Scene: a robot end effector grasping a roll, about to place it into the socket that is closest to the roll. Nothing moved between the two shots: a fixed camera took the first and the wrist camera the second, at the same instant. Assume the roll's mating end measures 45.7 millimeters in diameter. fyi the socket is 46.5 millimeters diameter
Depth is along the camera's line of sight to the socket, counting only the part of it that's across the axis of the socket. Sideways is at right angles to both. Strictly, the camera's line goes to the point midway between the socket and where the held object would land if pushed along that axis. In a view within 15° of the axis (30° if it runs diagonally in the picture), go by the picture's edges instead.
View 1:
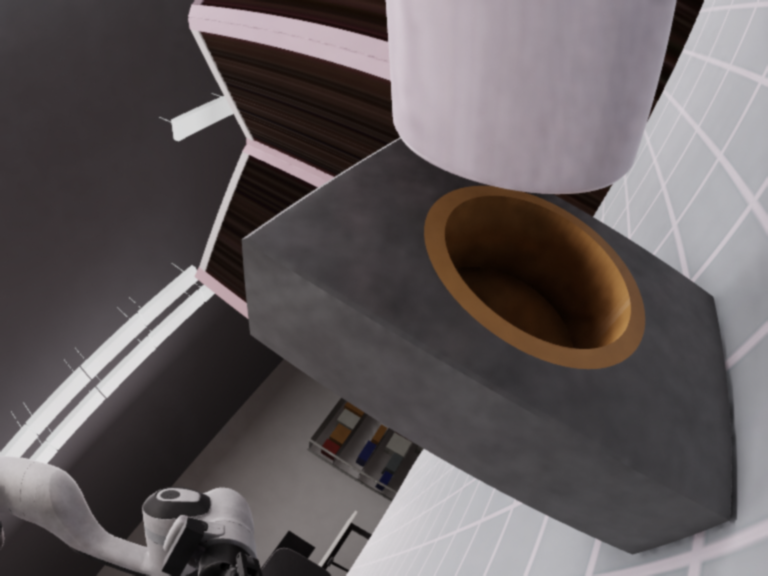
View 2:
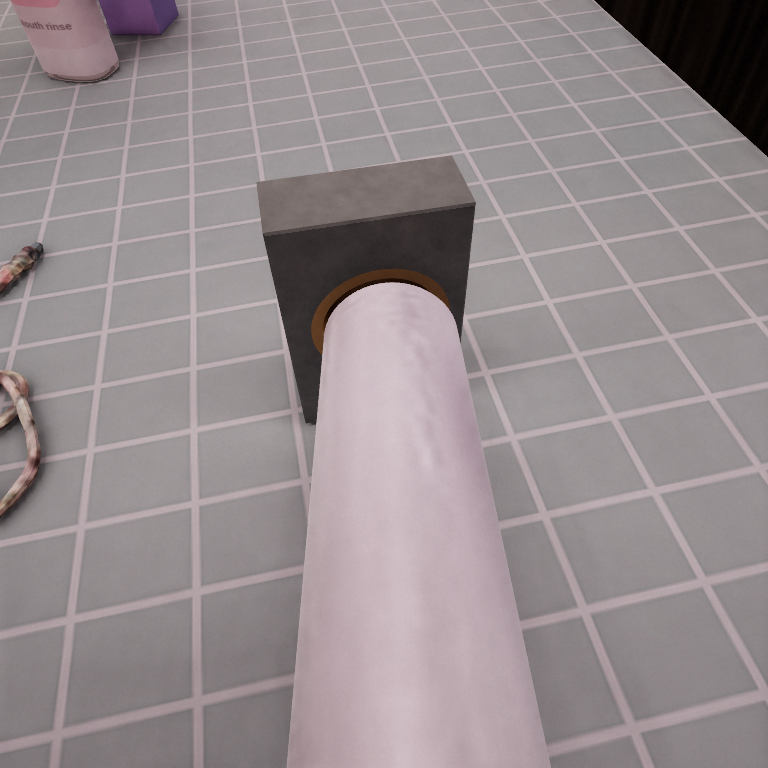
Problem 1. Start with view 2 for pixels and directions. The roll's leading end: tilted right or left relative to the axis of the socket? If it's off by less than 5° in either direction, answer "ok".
Right

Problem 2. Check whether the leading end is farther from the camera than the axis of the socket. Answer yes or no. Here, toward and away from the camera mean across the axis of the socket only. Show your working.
View 2: leading end at (390, 338), socket at (381, 324)
View 1: leading end at (515, 127), socket at (545, 260)
Let g be the gap along the axis, d the offset away from view 2's camera, and s the offset to the right in view 2
s ≈ 1.9 mm
In view 2 it looks 5.5 mm out along the axis: 0.72 g + 0.69 d = 5.5
In view 1 it looks -17.2 mm across the axis (right is positive): 0.96 d - 0.28 s = -17.2
Solving: g = 24.3 mm, d = -17.4 mm
So: No

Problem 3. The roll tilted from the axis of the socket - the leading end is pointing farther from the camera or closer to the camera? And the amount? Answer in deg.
Farther, 13°
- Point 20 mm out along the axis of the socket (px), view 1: (588, 186)
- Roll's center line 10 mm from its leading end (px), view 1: (521, 78)
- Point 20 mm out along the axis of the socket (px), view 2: (392, 362)
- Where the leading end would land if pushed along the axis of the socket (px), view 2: (377, 291)
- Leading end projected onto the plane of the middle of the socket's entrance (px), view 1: (474, 224)
